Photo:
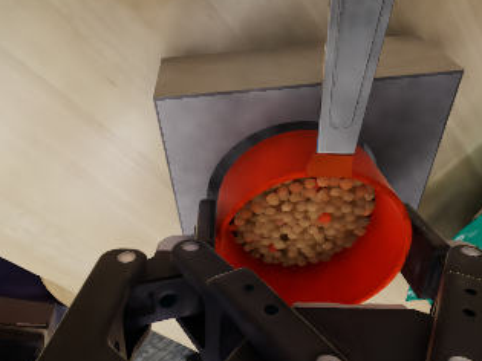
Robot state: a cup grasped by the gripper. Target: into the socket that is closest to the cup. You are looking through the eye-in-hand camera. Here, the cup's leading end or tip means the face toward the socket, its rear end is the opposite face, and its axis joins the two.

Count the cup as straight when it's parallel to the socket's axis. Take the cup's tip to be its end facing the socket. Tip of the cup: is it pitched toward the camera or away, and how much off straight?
Away, 7°
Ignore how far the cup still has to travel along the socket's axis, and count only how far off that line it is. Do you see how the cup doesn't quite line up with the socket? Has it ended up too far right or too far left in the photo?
It's ended up too far right.
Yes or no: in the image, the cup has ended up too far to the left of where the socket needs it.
No
